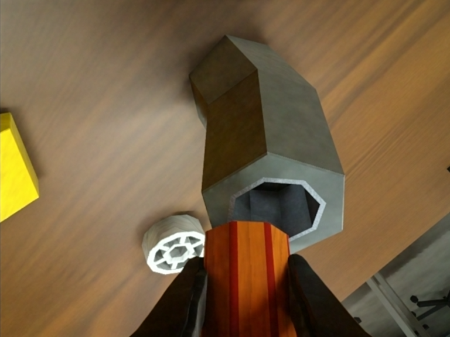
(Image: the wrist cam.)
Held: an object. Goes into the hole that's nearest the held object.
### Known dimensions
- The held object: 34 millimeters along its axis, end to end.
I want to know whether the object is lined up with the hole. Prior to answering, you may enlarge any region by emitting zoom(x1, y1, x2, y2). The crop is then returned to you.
zoom(110, 97, 350, 337)
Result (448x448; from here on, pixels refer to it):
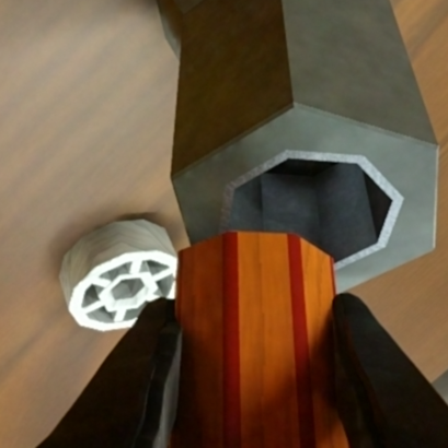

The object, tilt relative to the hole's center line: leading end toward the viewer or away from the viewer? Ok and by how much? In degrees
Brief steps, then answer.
Leading end at [251, 267]
20 mm back along its center line: [255, 416]
If it were straight, that would be at [256, 401]
The difference has a component of 18.6 px away from the viewer
At about 4.22 px/mm, that's 18.6 / 4.22 = 4.4 mm
Its back end leans asin(4.4 / 20) = 13° that way, so its leading end points toward the viewer
Answer: 13° toward

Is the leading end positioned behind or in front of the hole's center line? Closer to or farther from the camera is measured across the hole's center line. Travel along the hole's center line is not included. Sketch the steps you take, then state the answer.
Leading end at [251, 267], hole at [308, 217]
Gap along the axis ≈ 7.4 mm
Pushed straight in, it lands at [250, 227]
Its miss has a component of 6.7 px away from the viewer
Scale that way ≈ 4.62 px/mm
Offset = 6.7 / 4.62 = 1.5 mm
Answer: behind

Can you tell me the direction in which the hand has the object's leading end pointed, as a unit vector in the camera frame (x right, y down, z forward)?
[0.00, -0.80, 0.59]

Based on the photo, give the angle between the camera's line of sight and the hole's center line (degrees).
48

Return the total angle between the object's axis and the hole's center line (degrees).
13
